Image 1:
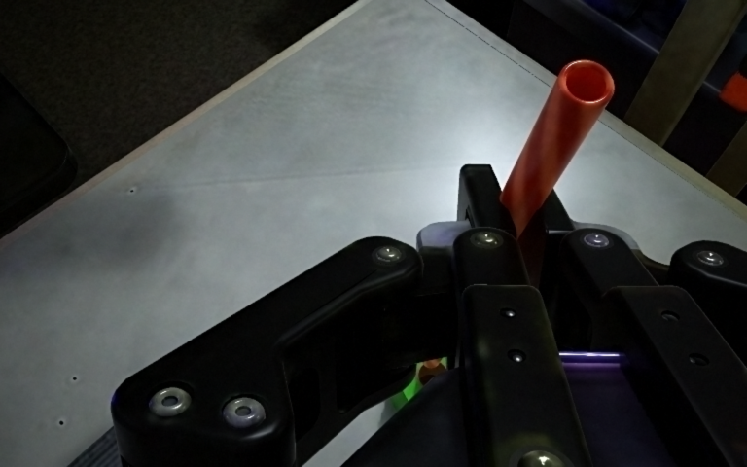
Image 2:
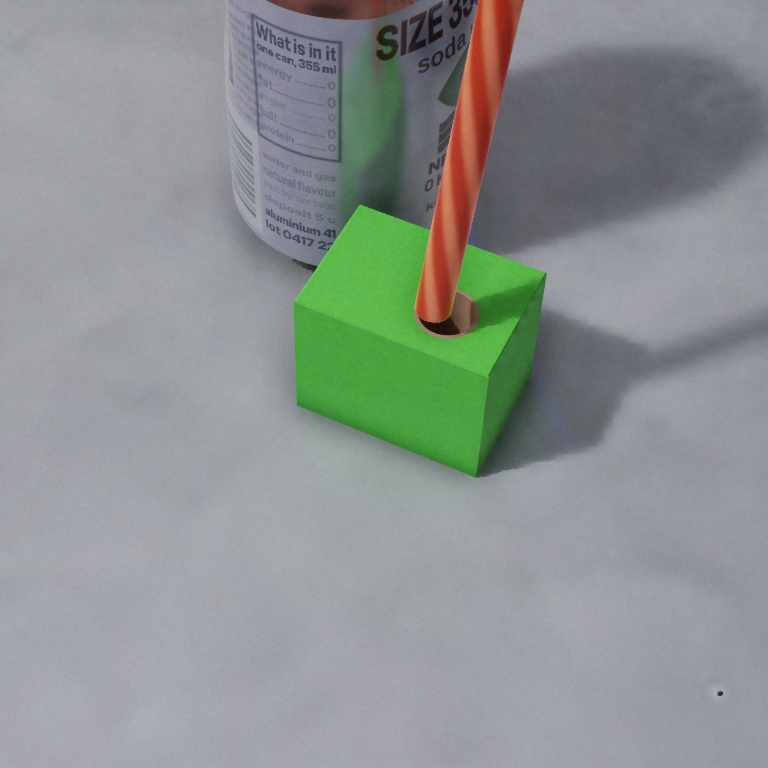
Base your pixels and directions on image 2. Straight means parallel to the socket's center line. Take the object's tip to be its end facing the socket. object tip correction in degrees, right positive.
6
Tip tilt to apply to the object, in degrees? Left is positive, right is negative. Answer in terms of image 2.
-6°
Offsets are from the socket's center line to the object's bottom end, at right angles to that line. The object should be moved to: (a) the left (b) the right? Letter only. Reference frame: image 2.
b
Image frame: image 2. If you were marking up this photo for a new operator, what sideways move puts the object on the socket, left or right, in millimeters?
Right, 3 mm
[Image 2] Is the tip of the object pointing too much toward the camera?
Yes
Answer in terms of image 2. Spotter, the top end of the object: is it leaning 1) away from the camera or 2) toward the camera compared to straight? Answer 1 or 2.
1
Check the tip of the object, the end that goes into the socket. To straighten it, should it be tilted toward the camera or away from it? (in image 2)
Away from it
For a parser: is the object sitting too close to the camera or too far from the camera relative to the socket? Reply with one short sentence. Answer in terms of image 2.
It is too close to the camera.
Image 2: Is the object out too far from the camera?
No
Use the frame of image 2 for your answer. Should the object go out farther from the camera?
Yes
